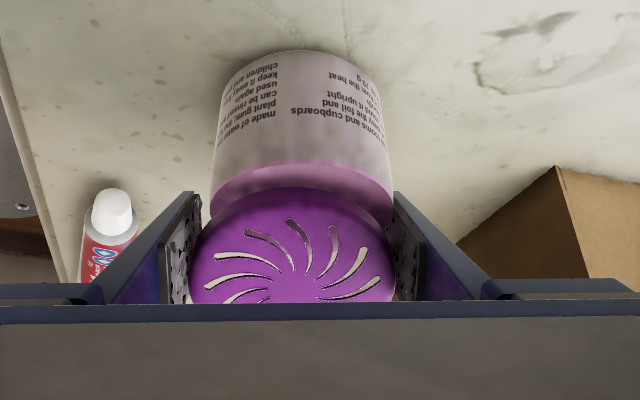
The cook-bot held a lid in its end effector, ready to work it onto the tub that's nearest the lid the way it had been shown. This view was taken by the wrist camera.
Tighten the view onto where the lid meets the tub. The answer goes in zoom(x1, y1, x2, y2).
zoom(140, 70, 440, 370)
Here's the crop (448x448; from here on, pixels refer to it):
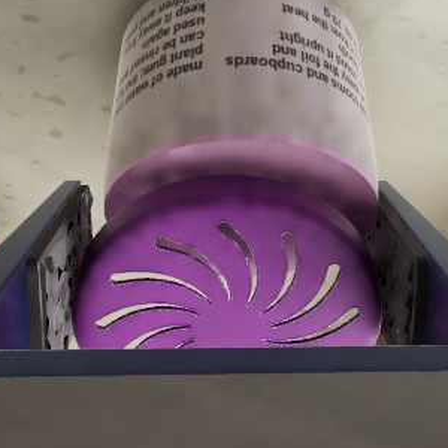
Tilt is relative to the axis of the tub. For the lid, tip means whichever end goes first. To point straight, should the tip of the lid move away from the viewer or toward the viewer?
toward
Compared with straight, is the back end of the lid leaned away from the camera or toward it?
Toward the camera
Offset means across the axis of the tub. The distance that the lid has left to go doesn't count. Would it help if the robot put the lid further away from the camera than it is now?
No
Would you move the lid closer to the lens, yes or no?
Yes
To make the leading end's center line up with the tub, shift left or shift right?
Right
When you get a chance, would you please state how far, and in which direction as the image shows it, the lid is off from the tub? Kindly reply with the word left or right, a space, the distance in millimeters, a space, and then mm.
left 2.8 mm
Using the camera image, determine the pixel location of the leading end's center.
(228, 302)
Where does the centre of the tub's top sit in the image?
(242, 218)
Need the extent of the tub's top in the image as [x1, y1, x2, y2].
[102, 140, 377, 276]
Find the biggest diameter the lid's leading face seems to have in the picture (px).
302
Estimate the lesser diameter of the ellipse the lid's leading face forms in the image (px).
231
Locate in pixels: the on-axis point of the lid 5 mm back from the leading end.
(228, 318)
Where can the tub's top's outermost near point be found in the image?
(243, 138)
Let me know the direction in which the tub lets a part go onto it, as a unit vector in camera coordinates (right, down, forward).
[-0.02, -0.85, 0.52]
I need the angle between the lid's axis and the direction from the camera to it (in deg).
41
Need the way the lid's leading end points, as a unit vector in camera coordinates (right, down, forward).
[-0.05, -0.54, 0.84]
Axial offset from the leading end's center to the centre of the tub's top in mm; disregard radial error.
15.1 mm
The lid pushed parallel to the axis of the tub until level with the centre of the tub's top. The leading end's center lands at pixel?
(228, 238)
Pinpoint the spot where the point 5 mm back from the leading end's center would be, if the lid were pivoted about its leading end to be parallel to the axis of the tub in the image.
(228, 325)
